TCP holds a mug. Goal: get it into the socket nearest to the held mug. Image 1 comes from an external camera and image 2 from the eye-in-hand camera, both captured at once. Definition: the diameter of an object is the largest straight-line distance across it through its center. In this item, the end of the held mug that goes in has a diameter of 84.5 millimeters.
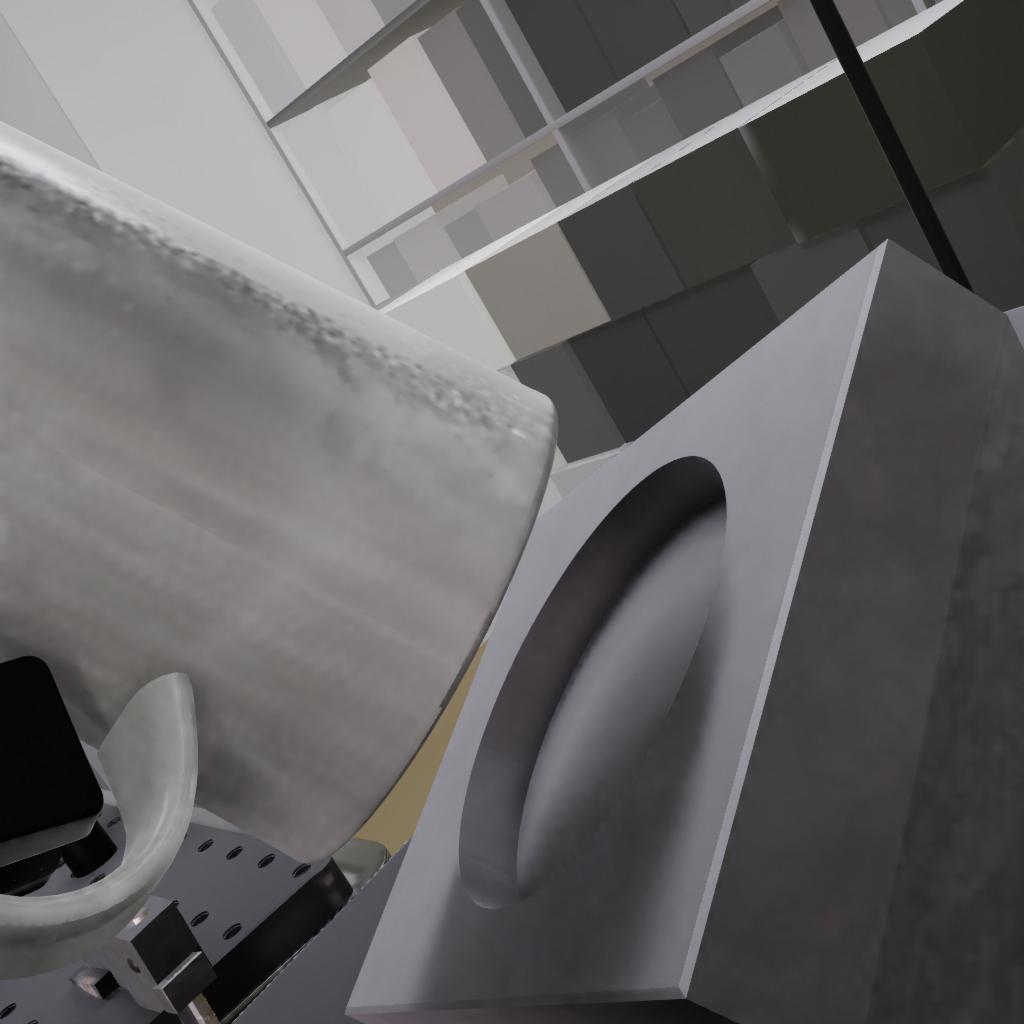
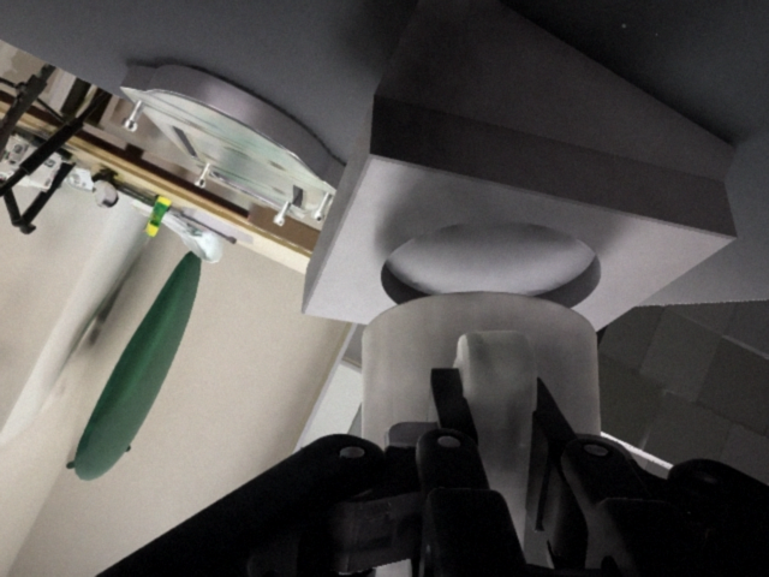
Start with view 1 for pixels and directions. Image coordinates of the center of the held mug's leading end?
[425, 624]
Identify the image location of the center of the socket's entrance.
[582, 672]
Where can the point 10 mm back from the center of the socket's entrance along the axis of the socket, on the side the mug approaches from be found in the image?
[534, 647]
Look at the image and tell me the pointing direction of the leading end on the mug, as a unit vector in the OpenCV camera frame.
[0.85, 0.48, 0.21]
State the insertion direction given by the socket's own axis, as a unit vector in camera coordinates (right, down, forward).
[0.86, 0.47, 0.22]
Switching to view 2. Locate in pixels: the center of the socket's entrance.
[488, 281]
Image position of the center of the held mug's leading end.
[476, 341]
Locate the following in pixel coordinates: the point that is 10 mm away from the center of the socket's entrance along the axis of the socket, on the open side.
[488, 303]
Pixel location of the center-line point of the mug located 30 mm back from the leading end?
[477, 422]
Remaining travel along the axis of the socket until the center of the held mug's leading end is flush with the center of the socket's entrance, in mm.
32.1 mm
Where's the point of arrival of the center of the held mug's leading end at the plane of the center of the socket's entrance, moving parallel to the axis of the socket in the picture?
[474, 265]
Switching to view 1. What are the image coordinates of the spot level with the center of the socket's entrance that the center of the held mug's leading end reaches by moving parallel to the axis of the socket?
[591, 709]
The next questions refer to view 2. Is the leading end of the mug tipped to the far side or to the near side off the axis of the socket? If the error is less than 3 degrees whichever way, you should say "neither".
neither
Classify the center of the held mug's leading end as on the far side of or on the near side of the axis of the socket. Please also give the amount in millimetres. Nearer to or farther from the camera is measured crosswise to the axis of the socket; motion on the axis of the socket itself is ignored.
Near side, 13.2 mm
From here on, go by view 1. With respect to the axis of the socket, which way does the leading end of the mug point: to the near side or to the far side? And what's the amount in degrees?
0 degrees
